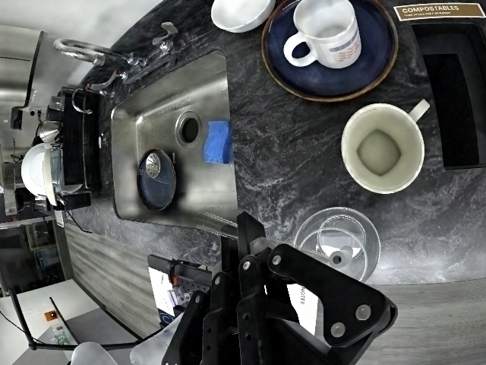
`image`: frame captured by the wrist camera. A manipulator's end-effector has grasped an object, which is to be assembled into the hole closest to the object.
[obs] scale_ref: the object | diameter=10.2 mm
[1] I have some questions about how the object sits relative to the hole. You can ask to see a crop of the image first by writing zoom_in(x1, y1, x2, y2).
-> zoom_in(280, 210, 380, 310)
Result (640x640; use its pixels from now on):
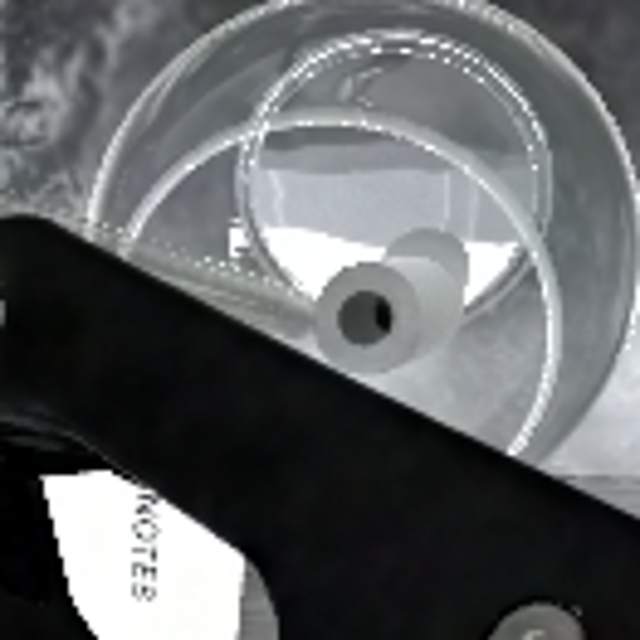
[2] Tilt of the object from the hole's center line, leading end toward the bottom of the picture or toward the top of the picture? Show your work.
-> Leading end at (295, 314)
50 mm back along its center line: (204, 289)
If it were straight, that would be at (200, 328)
The difference has a component of 37.7 px toward the top of the picture
At about 5.72 px/mm, that's 37.7 / 5.72 = 6.6 mm
Its back end leans asin(6.6 / 50) = 8° that way, so its leading end points toward the bottom of the picture
Final answer: Down
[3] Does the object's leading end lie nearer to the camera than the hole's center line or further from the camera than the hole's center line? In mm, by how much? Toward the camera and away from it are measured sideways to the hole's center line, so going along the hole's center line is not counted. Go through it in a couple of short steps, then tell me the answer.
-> Leading end at (295, 314), hole at (365, 318)
Gap along the axis ≈ 19.0 mm
Pushed straight in, it lands at (324, 309)
Its miss has a component of 39.3 px further from the camera
Scale that way ≈ 4.48 px/mm
Offset = 39.3 / 4.48 = 8.8 mm
Final answer: Further, 8.8 mm
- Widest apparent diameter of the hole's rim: 57 px
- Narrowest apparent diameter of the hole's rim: 54 px
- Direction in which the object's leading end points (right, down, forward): [0.62, 0.37, 0.69]
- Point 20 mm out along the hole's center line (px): (337, 324)
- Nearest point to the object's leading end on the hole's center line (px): (338, 323)
